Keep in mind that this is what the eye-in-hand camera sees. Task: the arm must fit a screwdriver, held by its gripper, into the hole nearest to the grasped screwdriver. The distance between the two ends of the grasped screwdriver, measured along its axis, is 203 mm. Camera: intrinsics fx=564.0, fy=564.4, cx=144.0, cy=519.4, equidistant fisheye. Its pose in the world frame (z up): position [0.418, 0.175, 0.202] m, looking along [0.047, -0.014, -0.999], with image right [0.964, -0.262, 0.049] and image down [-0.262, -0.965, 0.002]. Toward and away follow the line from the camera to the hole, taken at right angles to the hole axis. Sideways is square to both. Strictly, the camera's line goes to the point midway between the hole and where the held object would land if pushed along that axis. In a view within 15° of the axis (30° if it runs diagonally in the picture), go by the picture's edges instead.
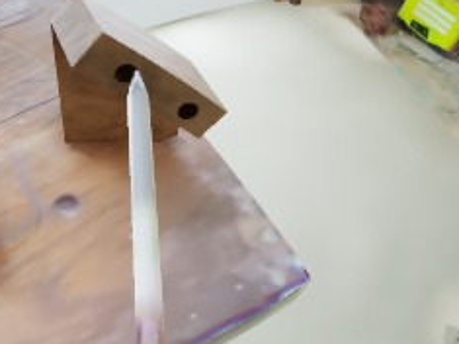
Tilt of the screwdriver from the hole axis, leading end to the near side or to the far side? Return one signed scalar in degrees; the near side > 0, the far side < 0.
1

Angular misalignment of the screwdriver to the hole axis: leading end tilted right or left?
right

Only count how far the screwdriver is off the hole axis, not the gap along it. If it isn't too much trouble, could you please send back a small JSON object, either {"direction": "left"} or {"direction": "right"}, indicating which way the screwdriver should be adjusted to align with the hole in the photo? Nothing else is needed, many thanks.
{"direction": "left"}

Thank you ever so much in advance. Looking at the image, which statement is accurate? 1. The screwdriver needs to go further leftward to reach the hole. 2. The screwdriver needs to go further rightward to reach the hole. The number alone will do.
1

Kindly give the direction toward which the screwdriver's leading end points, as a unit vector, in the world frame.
[0.25, 0.96, -0.15]

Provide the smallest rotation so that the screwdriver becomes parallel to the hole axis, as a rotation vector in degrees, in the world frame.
[-6, 4, 14]

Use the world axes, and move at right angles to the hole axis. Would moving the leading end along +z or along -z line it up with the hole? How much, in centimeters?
0.0 cm

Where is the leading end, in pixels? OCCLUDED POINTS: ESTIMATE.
(136, 73)

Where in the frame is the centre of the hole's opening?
(126, 73)

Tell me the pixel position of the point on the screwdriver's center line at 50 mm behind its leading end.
(139, 194)

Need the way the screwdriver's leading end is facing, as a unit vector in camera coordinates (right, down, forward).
[-0.02, -0.99, 0.15]

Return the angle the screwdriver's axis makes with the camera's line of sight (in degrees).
36°

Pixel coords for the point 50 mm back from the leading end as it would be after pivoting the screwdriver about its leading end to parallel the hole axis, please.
(193, 173)

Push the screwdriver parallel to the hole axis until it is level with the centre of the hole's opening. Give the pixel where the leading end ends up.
(135, 70)
